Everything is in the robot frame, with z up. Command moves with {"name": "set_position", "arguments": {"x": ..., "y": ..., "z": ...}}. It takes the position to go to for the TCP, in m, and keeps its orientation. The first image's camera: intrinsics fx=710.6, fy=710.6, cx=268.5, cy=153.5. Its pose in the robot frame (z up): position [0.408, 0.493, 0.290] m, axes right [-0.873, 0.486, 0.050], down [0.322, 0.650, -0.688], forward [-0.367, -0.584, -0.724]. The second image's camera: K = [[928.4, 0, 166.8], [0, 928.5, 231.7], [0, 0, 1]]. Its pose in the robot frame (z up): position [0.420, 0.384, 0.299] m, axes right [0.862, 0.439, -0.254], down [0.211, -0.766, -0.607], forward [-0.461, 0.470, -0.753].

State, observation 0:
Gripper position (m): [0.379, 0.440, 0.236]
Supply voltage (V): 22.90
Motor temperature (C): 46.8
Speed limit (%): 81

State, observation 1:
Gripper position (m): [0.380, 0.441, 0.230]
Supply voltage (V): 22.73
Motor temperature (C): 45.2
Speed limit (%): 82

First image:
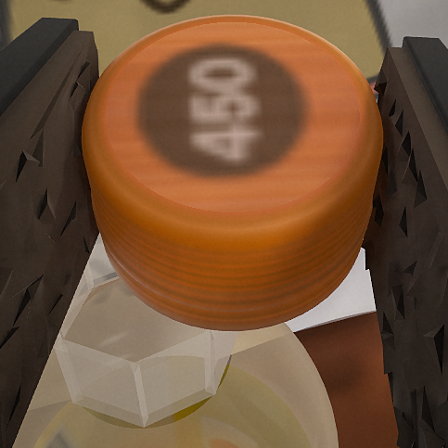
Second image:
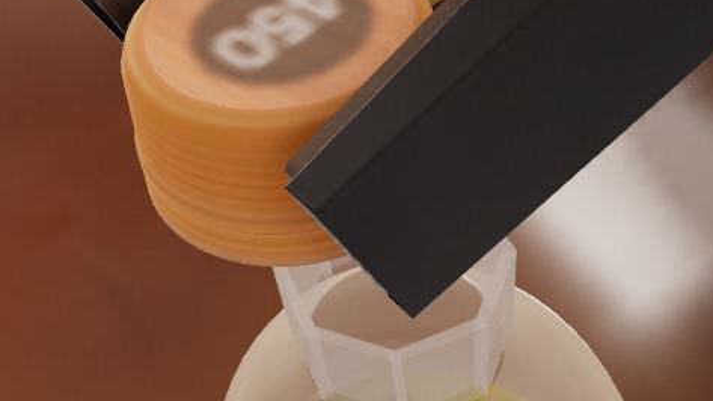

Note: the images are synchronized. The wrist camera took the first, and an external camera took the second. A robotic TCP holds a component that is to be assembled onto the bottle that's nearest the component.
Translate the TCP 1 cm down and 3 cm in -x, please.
{"name": "set_position", "arguments": {"x": 0.350, "y": 0.441, "z": 0.220}}

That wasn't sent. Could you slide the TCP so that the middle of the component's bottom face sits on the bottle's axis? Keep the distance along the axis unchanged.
{"name": "set_position", "arguments": {"x": 0.392, "y": 0.438, "z": 0.230}}
